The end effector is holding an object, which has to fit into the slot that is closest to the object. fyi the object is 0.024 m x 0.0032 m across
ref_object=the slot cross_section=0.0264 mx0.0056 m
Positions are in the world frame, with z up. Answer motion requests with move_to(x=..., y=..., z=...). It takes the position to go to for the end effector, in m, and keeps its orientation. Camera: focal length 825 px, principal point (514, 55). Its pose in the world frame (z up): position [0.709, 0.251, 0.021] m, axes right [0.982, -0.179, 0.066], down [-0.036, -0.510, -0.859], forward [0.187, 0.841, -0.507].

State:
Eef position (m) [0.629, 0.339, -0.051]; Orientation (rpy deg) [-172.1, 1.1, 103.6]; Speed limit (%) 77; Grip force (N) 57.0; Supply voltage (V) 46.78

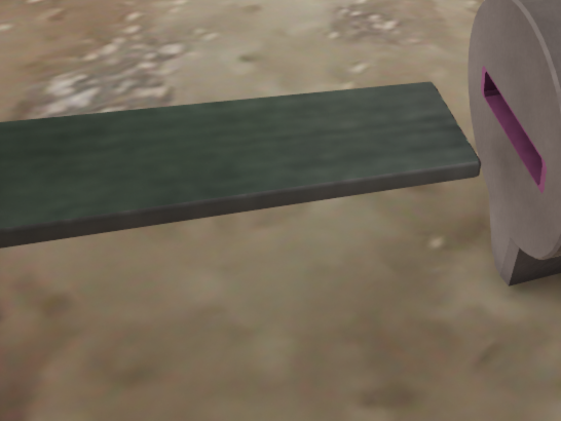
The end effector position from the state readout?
[0.629, 0.339, -0.051]
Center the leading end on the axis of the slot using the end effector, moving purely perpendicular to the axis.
move_to(x=0.629, y=0.338, z=-0.052)
